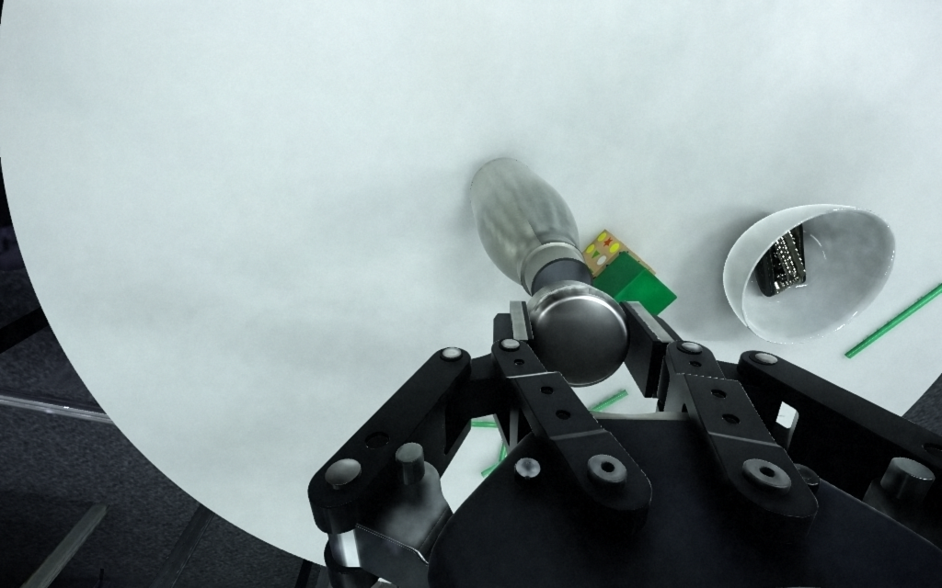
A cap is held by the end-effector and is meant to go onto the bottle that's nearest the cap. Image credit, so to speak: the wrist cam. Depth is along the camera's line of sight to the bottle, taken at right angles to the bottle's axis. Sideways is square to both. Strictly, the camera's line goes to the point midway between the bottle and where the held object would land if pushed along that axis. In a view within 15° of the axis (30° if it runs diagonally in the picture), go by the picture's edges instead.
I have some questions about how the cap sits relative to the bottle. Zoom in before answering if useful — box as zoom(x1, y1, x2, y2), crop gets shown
zoom(440, 180, 660, 400)
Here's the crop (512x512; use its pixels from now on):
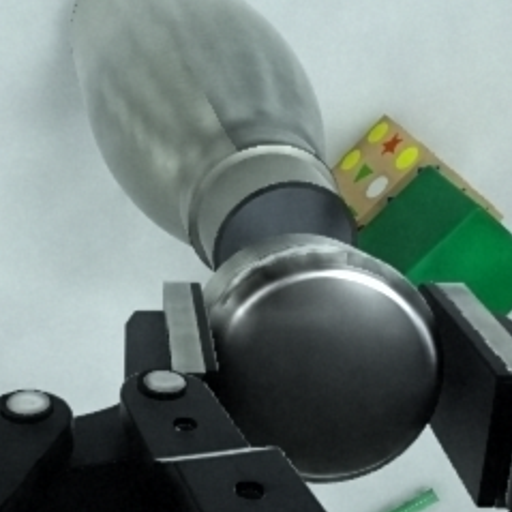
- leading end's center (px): (294, 337)
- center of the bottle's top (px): (285, 250)
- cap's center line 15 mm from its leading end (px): (311, 355)
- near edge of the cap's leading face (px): (239, 249)
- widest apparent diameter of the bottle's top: 151 px
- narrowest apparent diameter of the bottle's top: 127 px
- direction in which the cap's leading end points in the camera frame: [0.05, -0.14, 0.99]
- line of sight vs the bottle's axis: 30°
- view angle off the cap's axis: 16°
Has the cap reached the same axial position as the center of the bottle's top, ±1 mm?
no
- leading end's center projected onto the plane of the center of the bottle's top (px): (253, 263)
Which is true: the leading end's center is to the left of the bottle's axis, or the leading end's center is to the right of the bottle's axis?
left
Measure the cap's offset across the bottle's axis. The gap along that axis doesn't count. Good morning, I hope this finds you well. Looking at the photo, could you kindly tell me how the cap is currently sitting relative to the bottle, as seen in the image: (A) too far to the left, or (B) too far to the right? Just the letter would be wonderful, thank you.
A
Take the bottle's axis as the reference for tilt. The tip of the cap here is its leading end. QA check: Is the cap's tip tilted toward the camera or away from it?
The tip is tilted 19° away from the camera.
